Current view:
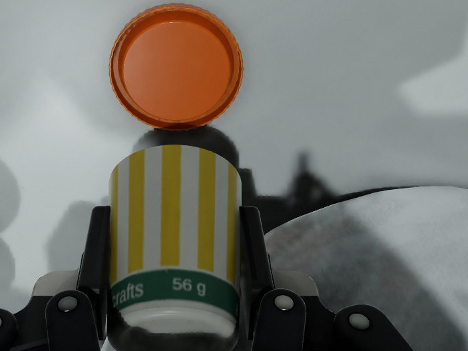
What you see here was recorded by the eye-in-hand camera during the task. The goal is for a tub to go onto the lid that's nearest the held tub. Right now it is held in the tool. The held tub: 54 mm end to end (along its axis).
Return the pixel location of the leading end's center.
(175, 187)

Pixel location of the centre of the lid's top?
(176, 73)

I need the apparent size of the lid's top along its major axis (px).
111

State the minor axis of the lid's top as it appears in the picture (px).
100

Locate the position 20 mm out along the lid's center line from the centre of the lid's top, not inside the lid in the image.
(175, 95)

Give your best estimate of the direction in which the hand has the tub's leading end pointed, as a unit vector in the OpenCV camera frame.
[0.01, -0.72, 0.69]

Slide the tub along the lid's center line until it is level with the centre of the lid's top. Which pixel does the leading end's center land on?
(175, 138)

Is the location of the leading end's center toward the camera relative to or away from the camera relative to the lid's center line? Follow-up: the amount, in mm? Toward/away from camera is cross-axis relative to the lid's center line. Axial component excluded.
28 mm away

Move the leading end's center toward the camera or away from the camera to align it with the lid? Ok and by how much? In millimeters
28 mm toward

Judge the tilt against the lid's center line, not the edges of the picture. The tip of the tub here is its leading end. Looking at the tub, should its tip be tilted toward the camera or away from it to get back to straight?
away

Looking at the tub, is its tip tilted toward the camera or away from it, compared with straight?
toward

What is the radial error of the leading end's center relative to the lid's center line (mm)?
28
